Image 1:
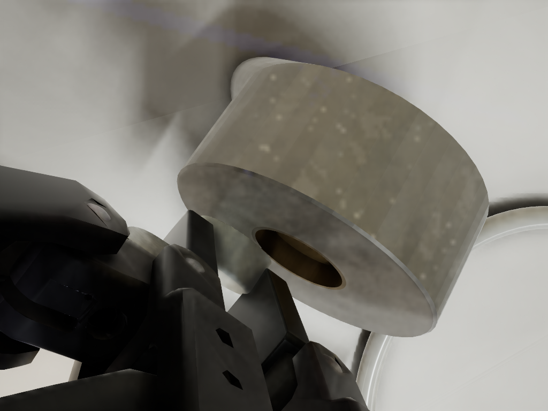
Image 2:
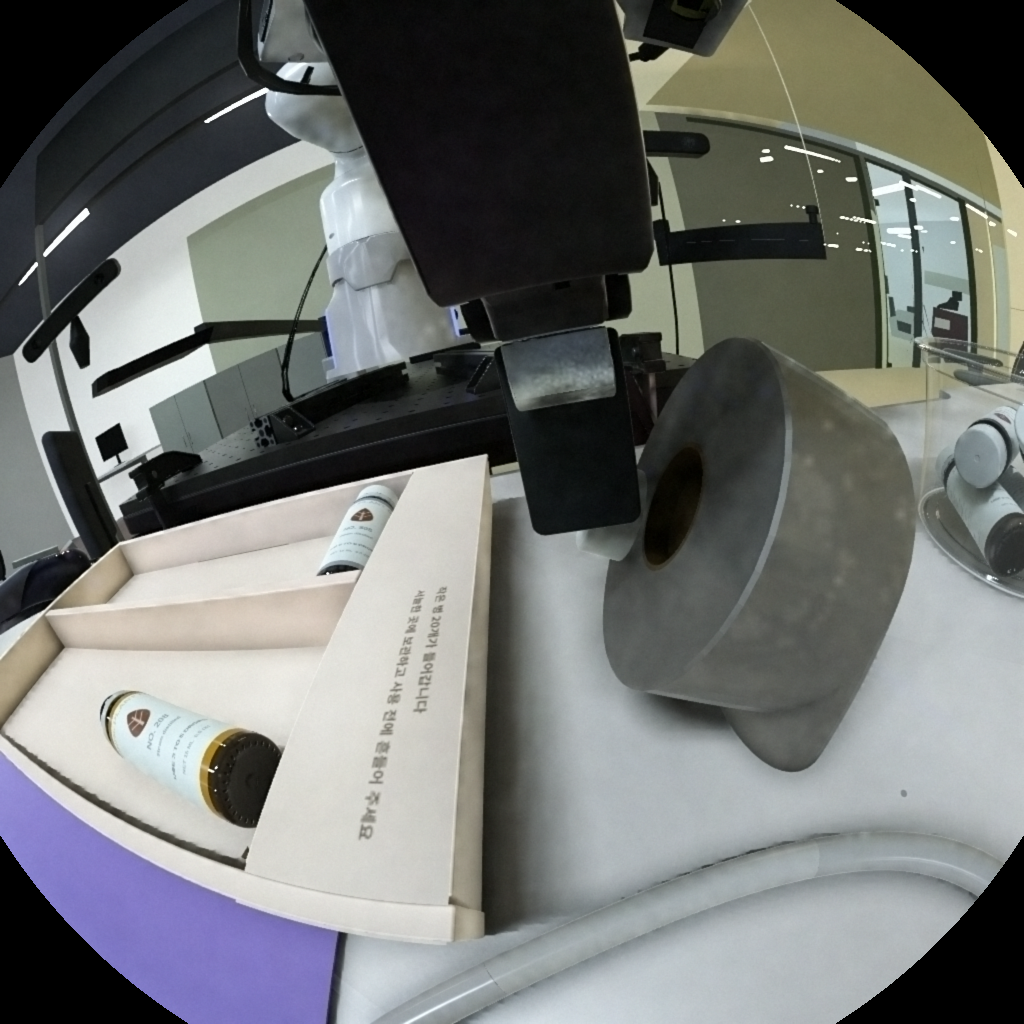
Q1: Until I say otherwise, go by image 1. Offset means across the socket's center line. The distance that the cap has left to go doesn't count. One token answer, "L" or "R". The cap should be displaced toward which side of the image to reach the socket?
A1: R
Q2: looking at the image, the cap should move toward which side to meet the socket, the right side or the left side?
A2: the right side
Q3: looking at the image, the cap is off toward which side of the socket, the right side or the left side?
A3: the left side
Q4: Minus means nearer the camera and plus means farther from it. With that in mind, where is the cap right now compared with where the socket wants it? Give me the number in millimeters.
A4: +5.5 mm
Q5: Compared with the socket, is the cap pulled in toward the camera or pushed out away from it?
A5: Pushed out
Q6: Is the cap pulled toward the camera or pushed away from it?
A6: pushed
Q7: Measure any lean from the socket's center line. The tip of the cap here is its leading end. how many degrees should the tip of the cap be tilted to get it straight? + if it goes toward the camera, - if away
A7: -3.4°
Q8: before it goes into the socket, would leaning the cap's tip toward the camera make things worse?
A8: yes
